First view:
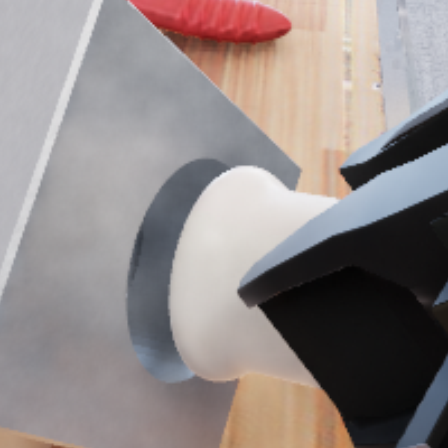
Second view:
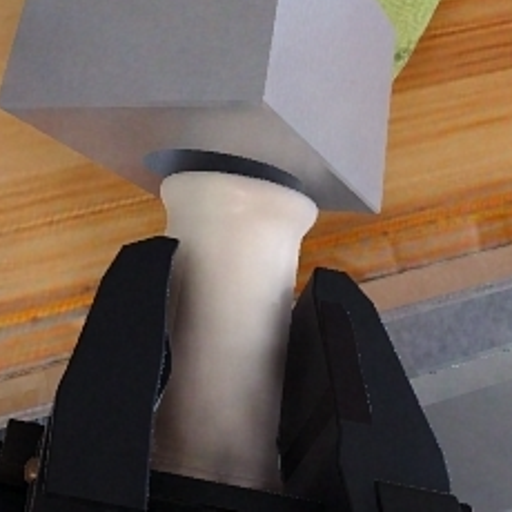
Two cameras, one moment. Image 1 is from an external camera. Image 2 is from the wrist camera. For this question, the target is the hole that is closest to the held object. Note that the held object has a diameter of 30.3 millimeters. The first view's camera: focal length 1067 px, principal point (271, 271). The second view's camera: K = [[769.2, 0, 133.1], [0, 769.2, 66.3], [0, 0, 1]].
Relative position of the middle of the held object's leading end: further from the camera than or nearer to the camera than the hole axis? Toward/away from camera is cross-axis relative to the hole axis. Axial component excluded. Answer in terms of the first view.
further

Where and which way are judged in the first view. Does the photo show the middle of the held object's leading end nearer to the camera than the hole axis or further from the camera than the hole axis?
further

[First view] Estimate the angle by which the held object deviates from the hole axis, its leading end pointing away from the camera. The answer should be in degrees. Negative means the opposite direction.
0

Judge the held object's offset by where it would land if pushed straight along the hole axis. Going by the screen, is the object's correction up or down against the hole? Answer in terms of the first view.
The correction is down on the screen.

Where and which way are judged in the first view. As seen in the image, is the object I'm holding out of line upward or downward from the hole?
upward

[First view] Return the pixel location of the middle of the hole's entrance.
(194, 271)

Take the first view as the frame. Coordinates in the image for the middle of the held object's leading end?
(225, 272)

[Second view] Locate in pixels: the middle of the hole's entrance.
(221, 175)

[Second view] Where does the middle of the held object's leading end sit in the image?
(238, 193)

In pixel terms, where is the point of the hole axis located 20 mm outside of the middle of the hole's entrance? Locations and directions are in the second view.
(204, 280)

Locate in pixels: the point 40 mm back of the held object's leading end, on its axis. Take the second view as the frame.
(205, 413)

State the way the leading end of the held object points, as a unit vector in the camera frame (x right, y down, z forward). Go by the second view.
[0.20, -0.91, 0.36]

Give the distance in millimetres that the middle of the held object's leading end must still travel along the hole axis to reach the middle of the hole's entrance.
2 mm

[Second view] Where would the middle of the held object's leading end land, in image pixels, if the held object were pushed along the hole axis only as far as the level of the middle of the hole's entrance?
(240, 183)

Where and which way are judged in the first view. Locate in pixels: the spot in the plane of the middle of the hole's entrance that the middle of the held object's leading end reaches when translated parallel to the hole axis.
(214, 269)
